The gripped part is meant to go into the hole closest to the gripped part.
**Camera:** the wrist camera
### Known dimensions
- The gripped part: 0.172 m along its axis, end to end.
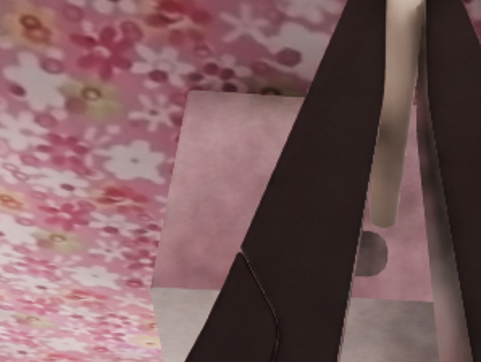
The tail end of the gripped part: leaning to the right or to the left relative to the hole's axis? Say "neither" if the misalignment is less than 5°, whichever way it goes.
neither
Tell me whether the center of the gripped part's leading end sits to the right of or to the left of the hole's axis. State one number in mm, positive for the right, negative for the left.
+2.3
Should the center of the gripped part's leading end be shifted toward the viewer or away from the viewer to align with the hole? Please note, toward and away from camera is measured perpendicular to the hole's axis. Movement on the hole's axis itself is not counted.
Away
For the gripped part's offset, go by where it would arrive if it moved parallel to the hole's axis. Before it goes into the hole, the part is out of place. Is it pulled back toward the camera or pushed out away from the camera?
Pulled back
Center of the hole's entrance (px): (362, 253)
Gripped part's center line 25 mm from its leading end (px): (392, 127)
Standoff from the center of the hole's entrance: 18.3 mm
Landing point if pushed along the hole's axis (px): (372, 270)
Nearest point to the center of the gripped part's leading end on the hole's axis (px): (372, 199)
